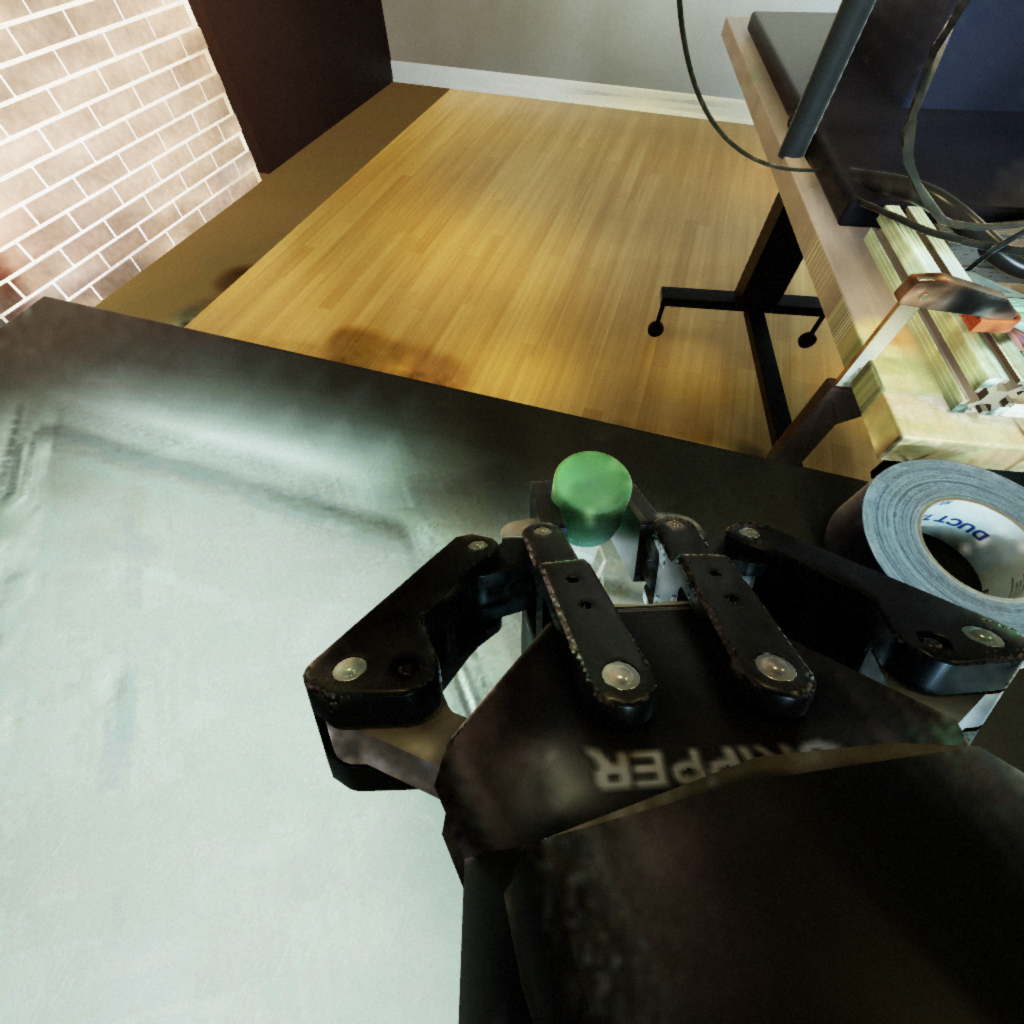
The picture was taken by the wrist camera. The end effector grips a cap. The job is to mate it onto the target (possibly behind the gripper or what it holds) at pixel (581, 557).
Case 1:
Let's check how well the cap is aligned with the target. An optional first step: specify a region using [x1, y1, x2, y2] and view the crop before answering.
[500, 470, 650, 620]
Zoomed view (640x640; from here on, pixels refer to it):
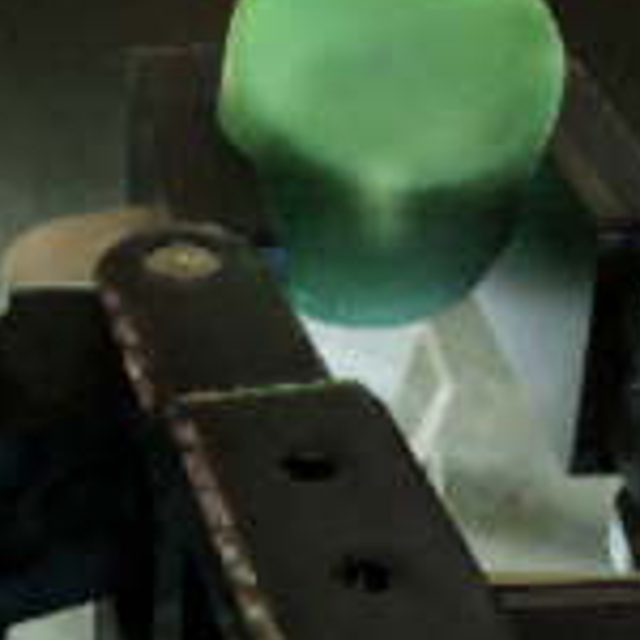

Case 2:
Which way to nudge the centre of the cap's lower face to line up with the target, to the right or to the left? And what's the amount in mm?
right, 3.3 mm

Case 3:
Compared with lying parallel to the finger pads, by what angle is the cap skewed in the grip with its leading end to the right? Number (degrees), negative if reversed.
1

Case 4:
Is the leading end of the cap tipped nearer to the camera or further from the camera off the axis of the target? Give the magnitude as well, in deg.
nearer, 1°
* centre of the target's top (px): (347, 373)
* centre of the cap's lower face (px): (357, 200)
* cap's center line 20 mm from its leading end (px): (393, 63)
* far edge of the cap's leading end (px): (390, 84)
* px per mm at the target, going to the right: 10.4
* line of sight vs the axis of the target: 26°
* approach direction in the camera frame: [0.01, 0.52, 0.86]
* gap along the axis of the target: 30.1 mm
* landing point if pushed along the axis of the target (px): (316, 355)
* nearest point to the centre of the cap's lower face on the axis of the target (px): (392, 220)
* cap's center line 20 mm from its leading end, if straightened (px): (392, 66)
